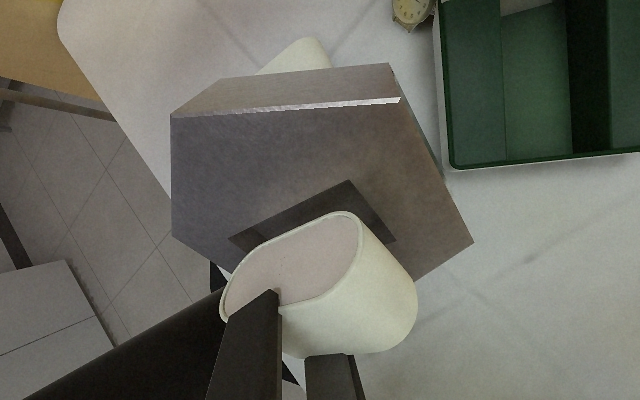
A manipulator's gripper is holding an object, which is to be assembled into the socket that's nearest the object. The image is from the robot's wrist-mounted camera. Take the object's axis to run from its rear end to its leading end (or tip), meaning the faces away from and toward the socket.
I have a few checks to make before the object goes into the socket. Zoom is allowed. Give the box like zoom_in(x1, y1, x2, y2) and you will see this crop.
zoom_in(130, 70, 460, 400)
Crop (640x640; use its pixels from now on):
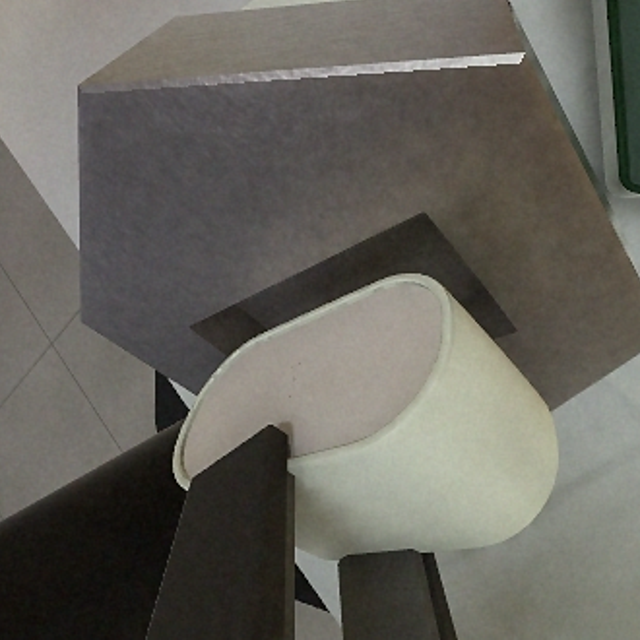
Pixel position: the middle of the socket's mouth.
[343, 329]
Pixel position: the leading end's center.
[367, 356]
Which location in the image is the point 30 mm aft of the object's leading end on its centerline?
[348, 473]
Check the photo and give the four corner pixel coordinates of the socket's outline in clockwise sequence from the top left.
[187, 327], [425, 210], [520, 332], [292, 403]
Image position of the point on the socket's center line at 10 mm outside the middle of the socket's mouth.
[336, 362]
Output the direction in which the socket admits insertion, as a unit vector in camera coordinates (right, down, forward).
[0.12, -0.67, 0.73]
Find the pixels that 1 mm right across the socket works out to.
3.9
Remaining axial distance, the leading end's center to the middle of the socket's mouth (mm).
4.1 mm
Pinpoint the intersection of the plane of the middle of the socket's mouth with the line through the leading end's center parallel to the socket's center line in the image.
[369, 343]
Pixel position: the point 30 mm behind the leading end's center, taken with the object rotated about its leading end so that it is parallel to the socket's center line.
[350, 474]
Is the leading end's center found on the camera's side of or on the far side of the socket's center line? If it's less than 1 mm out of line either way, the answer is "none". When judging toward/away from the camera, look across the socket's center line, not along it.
far side
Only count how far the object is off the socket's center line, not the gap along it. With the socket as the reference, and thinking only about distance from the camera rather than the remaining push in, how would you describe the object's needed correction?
Closer to the camera
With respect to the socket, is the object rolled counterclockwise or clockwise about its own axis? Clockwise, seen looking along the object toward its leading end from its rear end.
counterclockwise
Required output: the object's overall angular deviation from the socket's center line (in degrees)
1°
